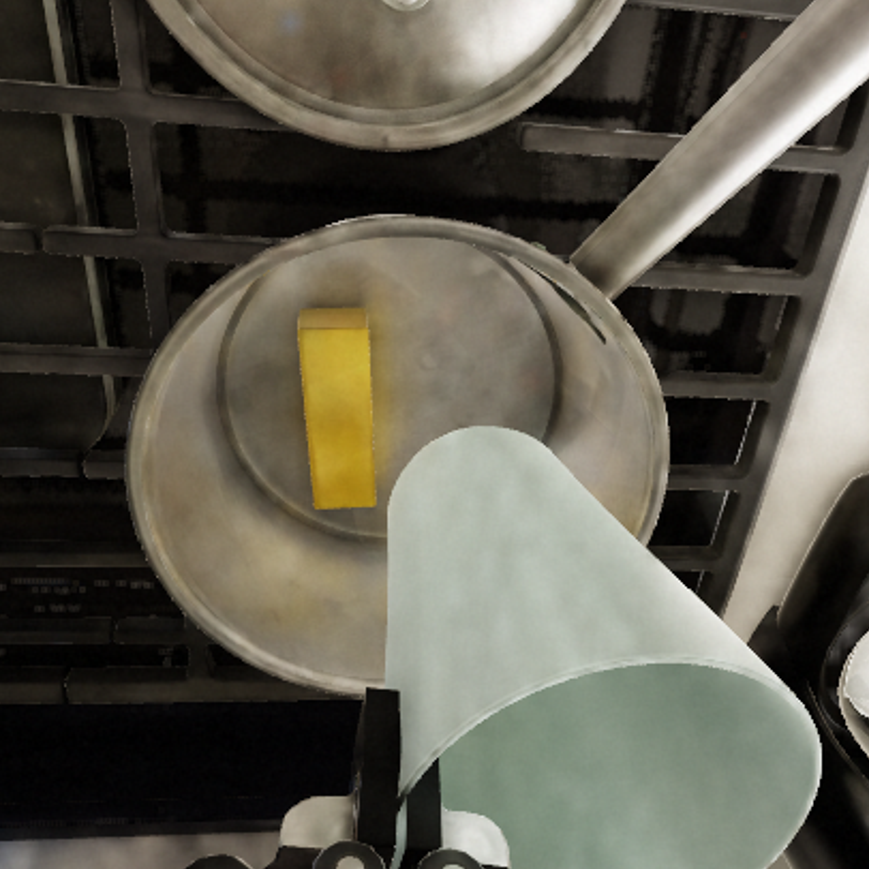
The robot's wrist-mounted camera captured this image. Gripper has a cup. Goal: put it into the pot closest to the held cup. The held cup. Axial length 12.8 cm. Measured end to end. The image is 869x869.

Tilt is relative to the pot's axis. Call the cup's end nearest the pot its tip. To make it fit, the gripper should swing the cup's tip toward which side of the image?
Right
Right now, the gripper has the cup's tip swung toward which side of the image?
Left
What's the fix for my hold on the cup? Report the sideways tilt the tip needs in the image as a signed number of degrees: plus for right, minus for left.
3.8°
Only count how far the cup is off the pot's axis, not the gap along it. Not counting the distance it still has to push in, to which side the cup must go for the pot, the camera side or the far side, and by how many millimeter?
To the far side, 13.8 mm.
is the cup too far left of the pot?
no
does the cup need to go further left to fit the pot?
yes
